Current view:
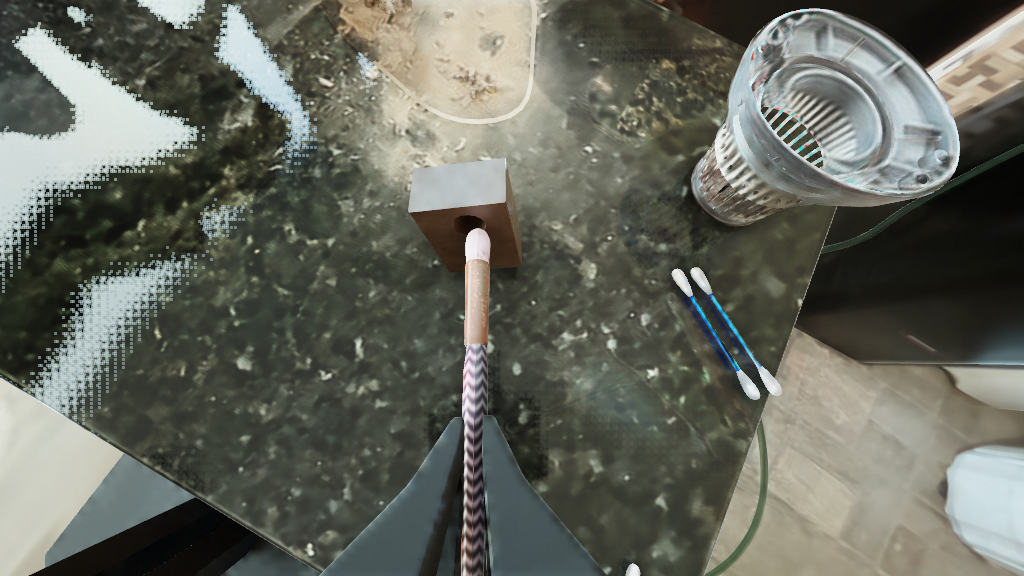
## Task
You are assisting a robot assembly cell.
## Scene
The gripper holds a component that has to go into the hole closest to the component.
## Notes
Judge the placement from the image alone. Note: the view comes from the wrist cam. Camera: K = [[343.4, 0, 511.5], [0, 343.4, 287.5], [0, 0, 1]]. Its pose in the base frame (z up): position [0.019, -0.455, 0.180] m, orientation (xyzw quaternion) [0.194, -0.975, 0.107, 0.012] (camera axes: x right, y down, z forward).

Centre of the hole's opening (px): (469, 225)
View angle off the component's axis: 55 deg
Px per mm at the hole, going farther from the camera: 1.4
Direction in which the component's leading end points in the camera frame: [-0.03, -0.90, 0.43]
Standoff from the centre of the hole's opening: 3.2 mm
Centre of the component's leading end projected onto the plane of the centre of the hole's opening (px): (478, 223)

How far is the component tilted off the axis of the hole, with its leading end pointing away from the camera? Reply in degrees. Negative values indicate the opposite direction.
1

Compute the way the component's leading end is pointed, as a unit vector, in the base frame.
[0.38, -0.90, -0.23]

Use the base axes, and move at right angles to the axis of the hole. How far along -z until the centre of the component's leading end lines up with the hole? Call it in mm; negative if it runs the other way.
1.7

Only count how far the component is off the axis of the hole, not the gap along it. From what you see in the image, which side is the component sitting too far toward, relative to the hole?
The right

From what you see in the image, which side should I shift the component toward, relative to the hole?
The left

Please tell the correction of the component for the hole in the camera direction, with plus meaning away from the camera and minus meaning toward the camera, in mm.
+2.0 mm

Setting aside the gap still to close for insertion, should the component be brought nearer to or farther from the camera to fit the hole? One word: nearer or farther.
farther

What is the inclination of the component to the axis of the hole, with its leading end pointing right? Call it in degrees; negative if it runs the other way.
0

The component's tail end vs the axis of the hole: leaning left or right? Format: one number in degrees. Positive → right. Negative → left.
0

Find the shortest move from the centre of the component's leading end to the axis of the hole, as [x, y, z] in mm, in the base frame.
[3.4, 1.8, -1.7]

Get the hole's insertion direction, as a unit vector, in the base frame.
[0.37, -0.90, -0.22]

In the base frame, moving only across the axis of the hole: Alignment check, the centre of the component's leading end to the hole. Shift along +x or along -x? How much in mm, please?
3.4 mm +x
